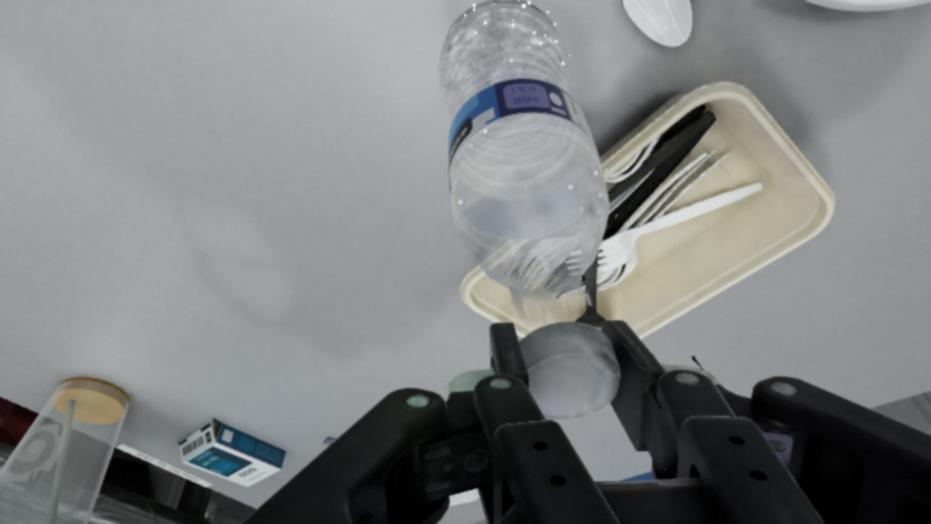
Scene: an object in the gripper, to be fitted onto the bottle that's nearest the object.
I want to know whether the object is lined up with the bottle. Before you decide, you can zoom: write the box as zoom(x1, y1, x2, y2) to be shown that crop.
zoom(450, 220, 650, 420)
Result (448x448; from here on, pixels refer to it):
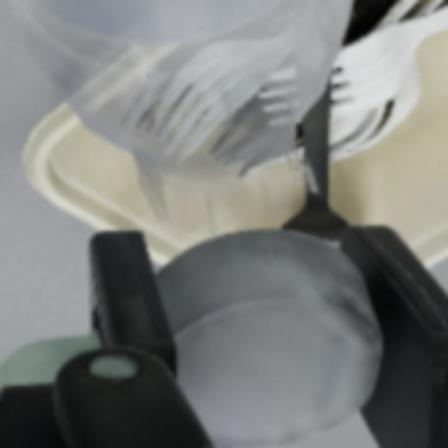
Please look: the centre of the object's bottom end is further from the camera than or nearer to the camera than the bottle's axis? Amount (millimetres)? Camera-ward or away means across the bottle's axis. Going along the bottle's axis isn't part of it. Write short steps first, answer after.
Leading end at (249, 305), bottle at (222, 183)
Gap along the axis ≈ 24.4 mm
Pushed straight on, it lands at (221, 168)
Its miss has a component of 14.8 px nearer to the camera
Scale that way ≈ 4.58 px/mm
Offset = 14.8 / 4.58 = 3.2 mm
Answer: Nearer, 3.2 mm
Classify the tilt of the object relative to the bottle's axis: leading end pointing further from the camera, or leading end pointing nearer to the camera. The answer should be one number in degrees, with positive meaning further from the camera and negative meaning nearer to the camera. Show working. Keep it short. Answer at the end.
If it were straight, the object would be seen about 55° from end-on
It's seen about 50° from end-on
Its back end leans 55 - 50 = 5° nearer to the camera, so its leading end points further from the camera
Answer: 5
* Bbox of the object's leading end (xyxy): [136, 224, 364, 377]
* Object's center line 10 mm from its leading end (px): (263, 366)
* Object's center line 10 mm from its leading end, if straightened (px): (263, 371)
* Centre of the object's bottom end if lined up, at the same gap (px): (250, 320)
